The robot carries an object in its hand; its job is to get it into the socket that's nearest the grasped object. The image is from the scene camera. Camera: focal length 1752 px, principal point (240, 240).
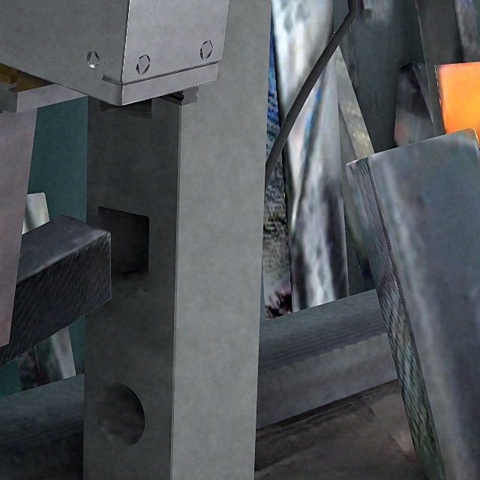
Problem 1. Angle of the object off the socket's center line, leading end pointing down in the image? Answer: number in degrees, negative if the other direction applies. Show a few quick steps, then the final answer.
Leading end at (88, 255)
30 mm back along its center line: (27, 289)
If it were straight, that would be at (27, 271)
The difference has a component of 17.8 px down in the image
At about 3.0 px/mm, that's 17.8 / 3.0 = 5.9 mm
Its tail end leans asin(5.9 / 30) = 11° that way, so its leading end points up in the image
Answer: -11
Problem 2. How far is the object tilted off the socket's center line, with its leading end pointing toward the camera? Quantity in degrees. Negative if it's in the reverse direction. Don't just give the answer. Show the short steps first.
Leading end at (88, 255)
30 mm back along its center line: (27, 289)
If it were straight, that would be at (27, 271)
The difference has a component of 5.8 px away from the camera
At about 2.08 px/mm, that's 5.8 / 2.08 = 2.8 mm
Its tail end leans asin(2.8 / 30) = 5° that way, so its leading end points toward the camera
Answer: 5
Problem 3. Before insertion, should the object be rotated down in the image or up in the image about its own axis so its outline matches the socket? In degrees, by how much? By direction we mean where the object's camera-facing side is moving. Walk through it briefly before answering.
Across its leading end, its midline runs from (88, 221) to (89, 289)
Matched to the socket, that would run from (83, 220) to (94, 290)
So it's rolled about 10° down in the image
Answer: 10° up
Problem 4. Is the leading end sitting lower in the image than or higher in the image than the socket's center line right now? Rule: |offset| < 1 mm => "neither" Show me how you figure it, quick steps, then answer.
Leading end at (88, 255), socket at (122, 249)
Gap along the axis ≈ 17.7 mm
Pushed straight in, it lands at (122, 247)
Its miss has a component of 1.8 px up in the image
Scale that way ≈ 2.82 px/mm
Offset = 1.8 / 2.82 = 0.6 mm
Answer: neither
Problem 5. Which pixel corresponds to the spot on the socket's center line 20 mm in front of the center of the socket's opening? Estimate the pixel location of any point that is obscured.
(84, 258)
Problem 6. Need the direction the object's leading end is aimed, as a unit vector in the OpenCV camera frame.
[0.62, -0.37, 0.69]
